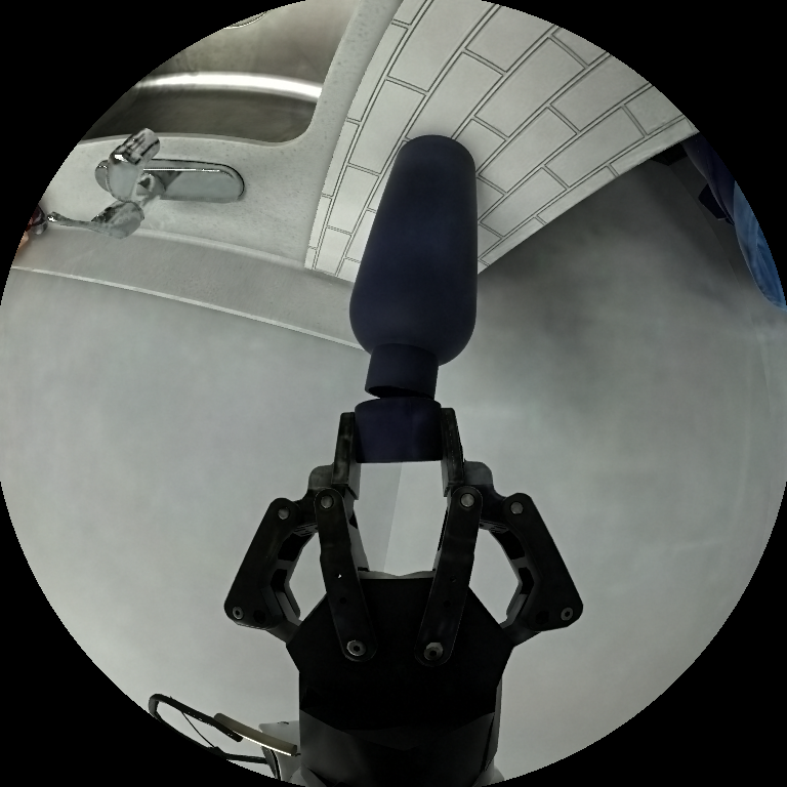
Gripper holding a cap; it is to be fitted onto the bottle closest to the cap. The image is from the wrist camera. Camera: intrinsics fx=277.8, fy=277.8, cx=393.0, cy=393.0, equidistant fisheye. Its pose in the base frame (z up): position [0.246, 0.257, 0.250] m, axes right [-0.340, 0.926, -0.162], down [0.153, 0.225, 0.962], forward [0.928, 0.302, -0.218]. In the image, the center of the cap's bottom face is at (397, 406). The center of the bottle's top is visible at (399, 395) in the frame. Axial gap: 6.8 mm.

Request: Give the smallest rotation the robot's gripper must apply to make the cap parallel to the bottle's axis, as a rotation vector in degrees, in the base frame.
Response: [10, 6, 0]
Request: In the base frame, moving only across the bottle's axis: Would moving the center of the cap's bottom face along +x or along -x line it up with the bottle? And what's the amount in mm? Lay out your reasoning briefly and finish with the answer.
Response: Move right ≈ -0.3 mm, along [-0.33, 0.94, 0.00]
Move farther from the camera ≈ 5.4 mm, along [0.94, 0.33, 0.00]
x: -0.3 × -0.33 + 5.4 × 0.94 = 5.2 mm
So: 5.2 mm +x
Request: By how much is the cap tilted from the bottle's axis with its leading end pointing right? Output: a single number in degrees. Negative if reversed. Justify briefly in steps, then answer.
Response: Leading end at (397, 406)
20 mm back along its center line: (399, 447)
If it were straight, that would be at (391, 446)
The difference has a component of 7.9 px right
At about 2.08 px/mm, that's 7.9 / 2.08 = 3.8 mm
Its back end leans asin(3.8 / 20) = 11° that way, so its leading end points left
So: -11
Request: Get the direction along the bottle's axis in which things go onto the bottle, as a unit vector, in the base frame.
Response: [0.00, 0.00, -1.00]
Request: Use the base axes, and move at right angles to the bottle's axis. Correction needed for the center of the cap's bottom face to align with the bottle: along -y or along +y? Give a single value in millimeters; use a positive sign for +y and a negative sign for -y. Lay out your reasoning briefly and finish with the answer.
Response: Move right ≈ -0.3 mm, along [-0.33, 0.94, 0.00]
Move farther from the camera ≈ 5.4 mm, along [0.94, 0.33, 0.00]
y: -0.3 × 0.94 + 5.4 × 0.33 = 1.5 mm
So: 1.5
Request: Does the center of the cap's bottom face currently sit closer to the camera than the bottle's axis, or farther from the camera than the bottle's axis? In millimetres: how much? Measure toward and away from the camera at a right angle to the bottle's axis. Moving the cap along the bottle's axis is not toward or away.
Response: Hard to tell from this view: somewhere between 9.0 mm closer and 2.0 mm farther. A closer look or another angle would help.
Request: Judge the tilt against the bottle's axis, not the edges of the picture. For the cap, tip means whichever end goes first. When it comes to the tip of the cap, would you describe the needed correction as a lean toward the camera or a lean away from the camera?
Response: Toward
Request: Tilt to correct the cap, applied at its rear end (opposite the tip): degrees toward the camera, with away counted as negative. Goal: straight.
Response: -2°
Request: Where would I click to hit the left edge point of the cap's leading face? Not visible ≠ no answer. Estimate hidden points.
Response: (354, 407)
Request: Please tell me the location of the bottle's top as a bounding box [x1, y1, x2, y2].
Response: [364, 385, 434, 404]
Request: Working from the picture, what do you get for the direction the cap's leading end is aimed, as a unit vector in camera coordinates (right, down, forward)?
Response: [-0.03, -0.97, 0.26]
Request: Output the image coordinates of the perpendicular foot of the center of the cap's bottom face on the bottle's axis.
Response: (396, 408)
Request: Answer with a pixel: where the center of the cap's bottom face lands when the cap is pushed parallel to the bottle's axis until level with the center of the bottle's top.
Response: (400, 393)
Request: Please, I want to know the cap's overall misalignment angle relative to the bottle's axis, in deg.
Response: 11
